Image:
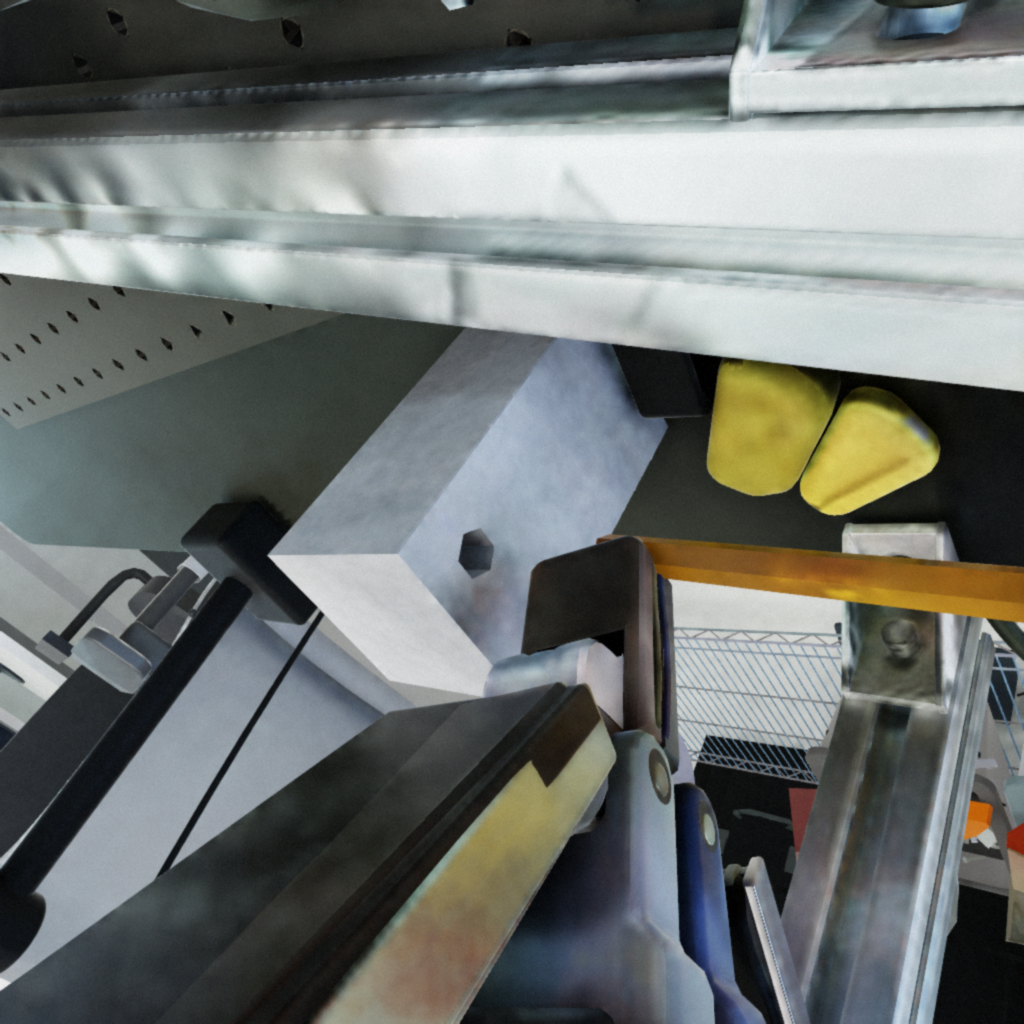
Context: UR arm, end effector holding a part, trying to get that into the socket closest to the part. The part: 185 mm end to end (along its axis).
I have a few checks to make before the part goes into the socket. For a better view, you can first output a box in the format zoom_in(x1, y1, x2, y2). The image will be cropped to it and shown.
zoom_in(370, 300, 820, 750)
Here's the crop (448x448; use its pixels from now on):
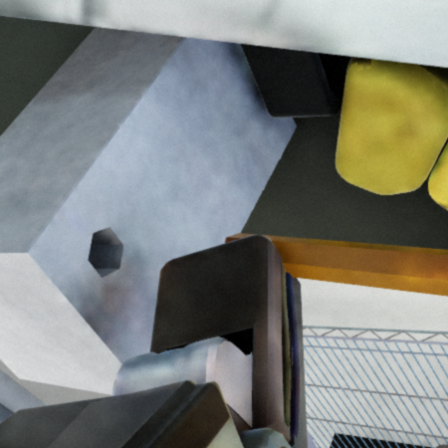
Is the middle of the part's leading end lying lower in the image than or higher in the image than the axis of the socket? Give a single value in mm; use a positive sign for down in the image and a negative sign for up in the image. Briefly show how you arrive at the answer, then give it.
Leading end at [231, 251], socket at [106, 252]
Gap along the axis ≈ 29.0 mm
Pushed straight in, it lands at [121, 252]
Its miss has a component of 0.2 px down in the image
Scale that way ≈ 4.68 px/mm
Offset = 0.2 / 4.68 = 0.0 mm
Answer: 0.0
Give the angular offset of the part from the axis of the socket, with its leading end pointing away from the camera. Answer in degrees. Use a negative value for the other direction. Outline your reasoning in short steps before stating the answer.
If it were straight, the part would be seen about 54° from end-on
It's seen about 52° from end-on
Its rear end leans 54 - 52 = 2° closer to the camera, so its leading end points farther from the camera
Answer: 2
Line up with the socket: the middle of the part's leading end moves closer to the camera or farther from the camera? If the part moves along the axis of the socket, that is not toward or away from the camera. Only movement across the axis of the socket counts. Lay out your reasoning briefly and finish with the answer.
Leading end at [231, 251], socket at [106, 252]
Gap along the axis ≈ 29.0 mm
Pushed straight in, it lands at [121, 252]
Its miss has a component of 15.6 px farther from the camera
Scale that way ≈ 3.3 px/mm
Offset = 15.6 / 3.3 = 4.7 mm
Answer: Closer
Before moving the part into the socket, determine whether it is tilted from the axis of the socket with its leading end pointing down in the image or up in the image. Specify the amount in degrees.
Up, 5 degrees
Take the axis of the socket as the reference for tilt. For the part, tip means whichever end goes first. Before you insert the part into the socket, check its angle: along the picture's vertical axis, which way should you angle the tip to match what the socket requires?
Down
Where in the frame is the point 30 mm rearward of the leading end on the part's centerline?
[379, 265]
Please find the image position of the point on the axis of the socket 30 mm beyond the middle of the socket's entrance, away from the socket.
[221, 250]
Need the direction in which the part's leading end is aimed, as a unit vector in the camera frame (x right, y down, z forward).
[-0.70, -0.04, 0.71]
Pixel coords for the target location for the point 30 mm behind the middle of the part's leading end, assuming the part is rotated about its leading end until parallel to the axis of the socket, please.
[384, 249]
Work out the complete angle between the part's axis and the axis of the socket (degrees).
6 degrees
